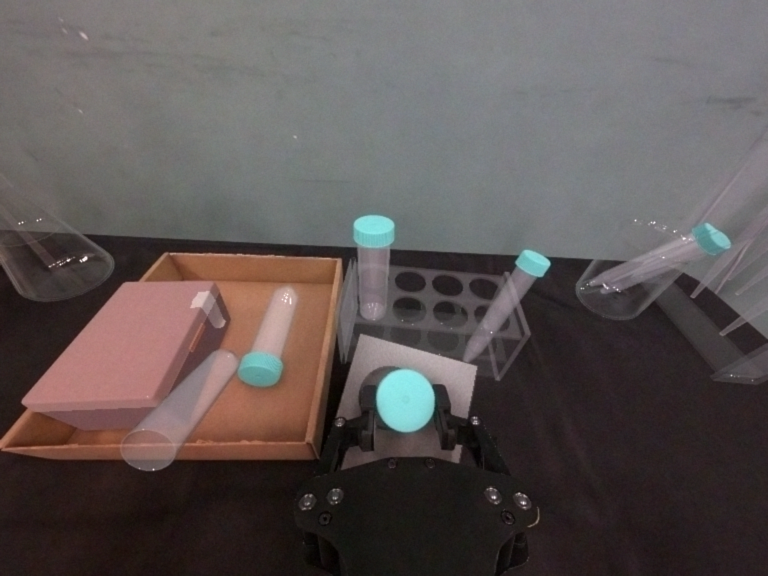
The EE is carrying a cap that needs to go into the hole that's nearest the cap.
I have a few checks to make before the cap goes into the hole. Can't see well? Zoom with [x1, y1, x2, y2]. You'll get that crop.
[320, 310, 490, 480]
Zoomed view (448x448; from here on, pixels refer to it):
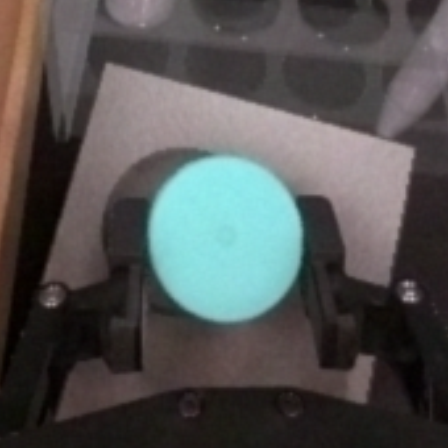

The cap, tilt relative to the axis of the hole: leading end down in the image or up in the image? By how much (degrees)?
7° down

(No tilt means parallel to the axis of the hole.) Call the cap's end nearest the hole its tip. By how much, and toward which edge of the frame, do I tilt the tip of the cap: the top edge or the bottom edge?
7° toward the top edge

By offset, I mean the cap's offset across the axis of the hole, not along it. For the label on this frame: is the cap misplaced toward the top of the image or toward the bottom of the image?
Top

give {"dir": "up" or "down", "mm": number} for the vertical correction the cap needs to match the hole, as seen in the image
{"dir": "down", "mm": 1}

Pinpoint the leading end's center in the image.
x=222, y=234

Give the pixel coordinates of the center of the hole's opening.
x=182, y=230

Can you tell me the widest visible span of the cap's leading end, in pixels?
162

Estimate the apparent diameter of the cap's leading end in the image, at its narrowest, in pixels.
149

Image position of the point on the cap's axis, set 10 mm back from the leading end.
x=225, y=235

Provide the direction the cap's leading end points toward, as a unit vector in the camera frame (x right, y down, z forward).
[0.01, 0.33, 0.94]

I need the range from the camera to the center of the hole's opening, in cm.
19.8 cm

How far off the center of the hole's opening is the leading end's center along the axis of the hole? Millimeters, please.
Can't tell exactly from nearly end-on: roughly 0 to 15 mm. A look from the side would help.

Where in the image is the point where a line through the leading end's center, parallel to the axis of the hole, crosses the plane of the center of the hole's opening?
x=218, y=225

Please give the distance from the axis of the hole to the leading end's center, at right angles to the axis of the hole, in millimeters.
9
